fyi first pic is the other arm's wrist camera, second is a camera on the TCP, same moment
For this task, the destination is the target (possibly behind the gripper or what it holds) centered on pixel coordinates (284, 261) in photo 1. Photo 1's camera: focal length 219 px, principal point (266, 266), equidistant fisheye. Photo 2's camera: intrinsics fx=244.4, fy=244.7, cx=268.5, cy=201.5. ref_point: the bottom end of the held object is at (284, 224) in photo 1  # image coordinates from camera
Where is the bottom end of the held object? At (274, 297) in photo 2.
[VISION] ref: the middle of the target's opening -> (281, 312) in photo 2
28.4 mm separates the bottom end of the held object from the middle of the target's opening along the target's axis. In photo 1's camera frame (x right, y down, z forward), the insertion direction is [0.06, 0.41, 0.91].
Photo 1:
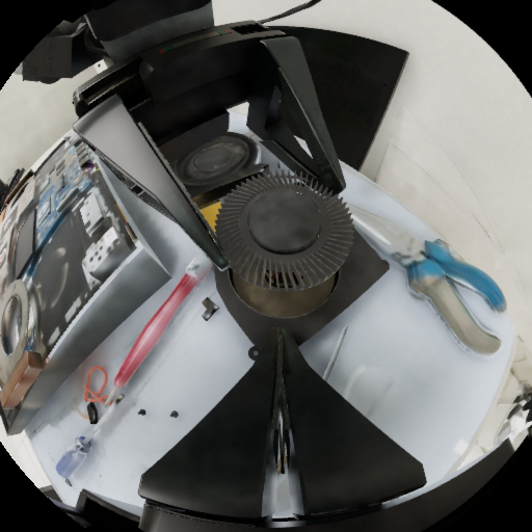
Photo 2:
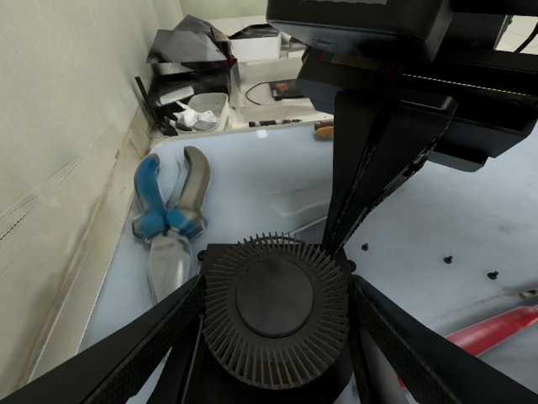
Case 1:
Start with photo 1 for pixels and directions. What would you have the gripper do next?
Shift the held object 4 mm nearer to the camera. Then slide it straight in.
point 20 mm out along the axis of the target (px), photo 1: (284, 242)
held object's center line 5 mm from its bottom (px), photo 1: (284, 217)
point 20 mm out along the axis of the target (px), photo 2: (280, 297)
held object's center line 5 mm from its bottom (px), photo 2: (274, 292)
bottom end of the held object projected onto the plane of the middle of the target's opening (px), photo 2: (277, 319)
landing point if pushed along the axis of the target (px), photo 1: (284, 254)
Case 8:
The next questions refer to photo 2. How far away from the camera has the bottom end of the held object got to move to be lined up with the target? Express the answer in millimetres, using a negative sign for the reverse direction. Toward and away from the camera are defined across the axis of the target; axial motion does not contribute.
3
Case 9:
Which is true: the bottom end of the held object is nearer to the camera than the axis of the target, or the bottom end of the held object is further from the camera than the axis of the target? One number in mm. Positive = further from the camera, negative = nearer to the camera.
-3
